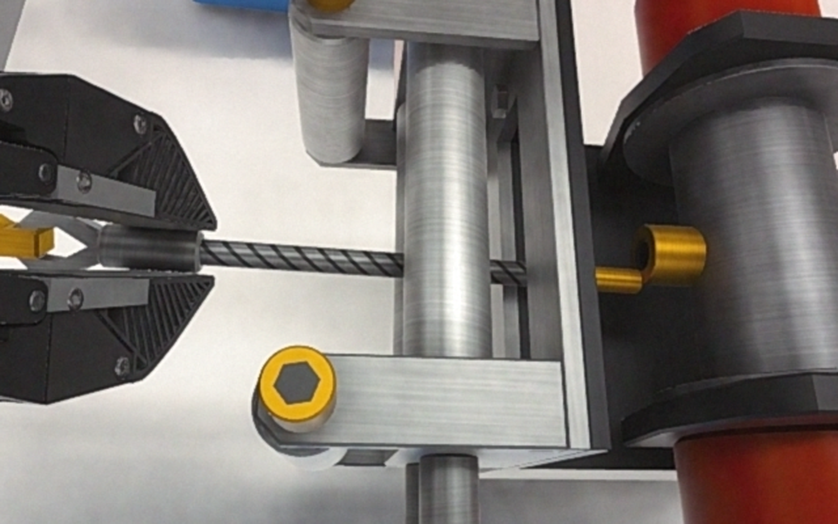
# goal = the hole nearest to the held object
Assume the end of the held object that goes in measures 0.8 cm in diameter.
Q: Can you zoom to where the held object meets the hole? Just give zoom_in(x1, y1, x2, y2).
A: zoom_in(530, 230, 680, 380)
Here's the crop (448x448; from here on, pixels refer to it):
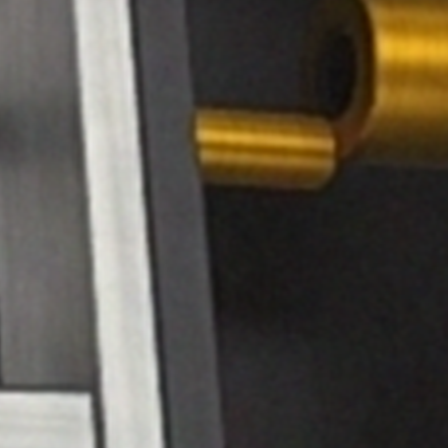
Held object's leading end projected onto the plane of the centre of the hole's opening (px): (326, 153)
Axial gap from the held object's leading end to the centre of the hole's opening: 0.5 mm
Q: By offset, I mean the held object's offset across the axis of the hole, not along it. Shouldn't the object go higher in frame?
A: Yes
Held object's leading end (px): (322, 153)
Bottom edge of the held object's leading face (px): (320, 189)
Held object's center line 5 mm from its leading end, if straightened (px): (279, 151)
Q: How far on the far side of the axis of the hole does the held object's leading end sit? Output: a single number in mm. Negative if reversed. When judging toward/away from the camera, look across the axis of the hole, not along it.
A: 1.4
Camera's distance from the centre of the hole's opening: 23.2 cm
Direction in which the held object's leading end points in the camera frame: [0.98, 0.07, 0.17]
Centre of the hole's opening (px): (336, 72)
